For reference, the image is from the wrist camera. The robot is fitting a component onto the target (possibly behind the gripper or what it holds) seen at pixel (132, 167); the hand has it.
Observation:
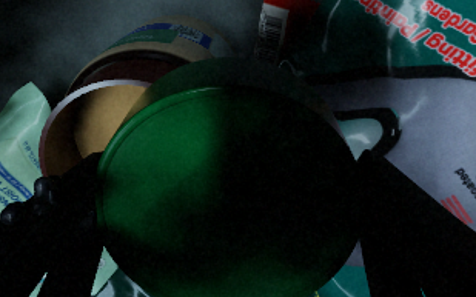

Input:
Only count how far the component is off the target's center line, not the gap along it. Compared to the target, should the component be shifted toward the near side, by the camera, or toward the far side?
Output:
Toward the far side, 12.8 mm.

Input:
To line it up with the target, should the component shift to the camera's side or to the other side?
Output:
the other side

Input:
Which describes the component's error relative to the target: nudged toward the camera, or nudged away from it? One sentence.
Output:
It's nudged toward the camera.

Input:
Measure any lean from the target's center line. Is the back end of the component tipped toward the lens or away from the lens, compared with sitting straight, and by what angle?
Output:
Toward the lens, 2°

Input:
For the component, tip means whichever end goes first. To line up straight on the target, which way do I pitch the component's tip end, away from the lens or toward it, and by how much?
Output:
Toward the lens, 2°

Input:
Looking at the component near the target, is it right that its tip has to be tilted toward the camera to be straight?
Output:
Yes

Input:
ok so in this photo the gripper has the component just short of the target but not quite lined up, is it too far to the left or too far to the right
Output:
too far to the right
